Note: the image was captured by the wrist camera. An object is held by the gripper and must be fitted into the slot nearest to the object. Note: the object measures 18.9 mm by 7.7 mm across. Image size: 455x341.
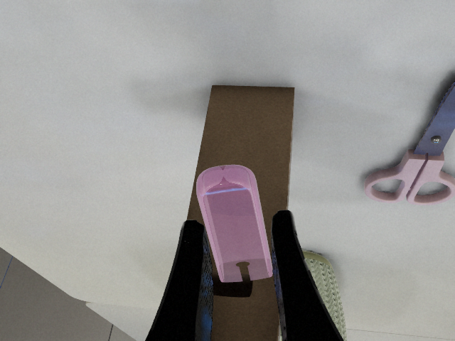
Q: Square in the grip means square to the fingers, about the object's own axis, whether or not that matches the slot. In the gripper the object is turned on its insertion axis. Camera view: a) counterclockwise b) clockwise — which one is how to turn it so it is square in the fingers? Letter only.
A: b
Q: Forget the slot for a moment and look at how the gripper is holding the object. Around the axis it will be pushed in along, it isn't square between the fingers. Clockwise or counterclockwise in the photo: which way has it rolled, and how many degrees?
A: counterclockwise, 3 degrees
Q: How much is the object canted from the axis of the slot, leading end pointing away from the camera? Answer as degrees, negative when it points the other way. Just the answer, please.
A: 1
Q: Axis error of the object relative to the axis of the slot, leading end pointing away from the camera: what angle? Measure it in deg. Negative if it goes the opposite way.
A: 1
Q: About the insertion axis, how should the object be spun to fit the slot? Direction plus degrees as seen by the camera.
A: CW 12°
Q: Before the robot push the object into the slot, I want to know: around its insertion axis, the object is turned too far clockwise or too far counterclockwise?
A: Too far counterclockwise
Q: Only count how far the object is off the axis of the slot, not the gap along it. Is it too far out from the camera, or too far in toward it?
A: Too far in toward the camera, 2.8 mm.
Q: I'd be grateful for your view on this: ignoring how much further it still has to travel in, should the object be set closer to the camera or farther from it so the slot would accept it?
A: farther
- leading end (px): (245,270)
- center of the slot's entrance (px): (225,283)
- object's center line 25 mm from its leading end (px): (239,244)
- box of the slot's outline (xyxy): [197, 270, 252, 297]
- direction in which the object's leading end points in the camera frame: [0.10, 0.50, 0.86]
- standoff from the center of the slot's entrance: 16.3 mm
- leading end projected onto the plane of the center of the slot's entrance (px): (248,284)
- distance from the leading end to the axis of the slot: 8.9 mm
